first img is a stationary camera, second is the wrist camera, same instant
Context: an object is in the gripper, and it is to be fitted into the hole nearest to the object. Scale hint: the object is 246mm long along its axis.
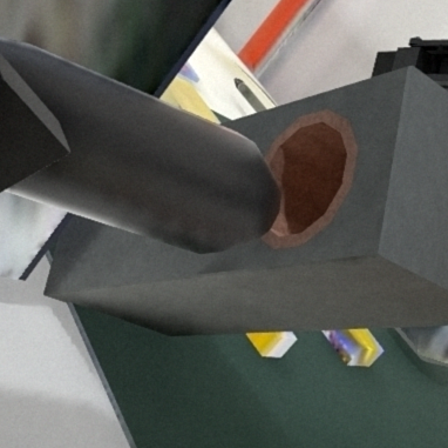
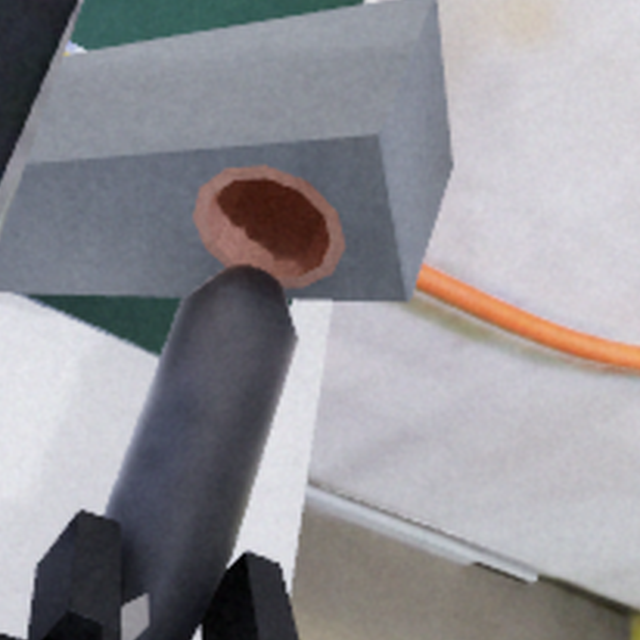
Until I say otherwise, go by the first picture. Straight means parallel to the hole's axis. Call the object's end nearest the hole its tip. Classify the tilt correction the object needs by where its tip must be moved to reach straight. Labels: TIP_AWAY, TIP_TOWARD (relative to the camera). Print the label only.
TIP_TOWARD
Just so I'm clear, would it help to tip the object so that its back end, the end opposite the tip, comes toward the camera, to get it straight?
No
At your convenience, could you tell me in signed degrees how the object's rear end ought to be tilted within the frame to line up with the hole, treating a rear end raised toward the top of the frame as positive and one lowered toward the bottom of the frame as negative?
+5°
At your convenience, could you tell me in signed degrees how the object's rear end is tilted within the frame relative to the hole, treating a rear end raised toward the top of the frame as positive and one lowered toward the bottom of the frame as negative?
-5°
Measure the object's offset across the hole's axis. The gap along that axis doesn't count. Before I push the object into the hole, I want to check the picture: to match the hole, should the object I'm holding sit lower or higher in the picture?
higher
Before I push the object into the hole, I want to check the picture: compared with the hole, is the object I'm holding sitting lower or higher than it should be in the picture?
lower
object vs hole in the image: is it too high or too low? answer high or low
low
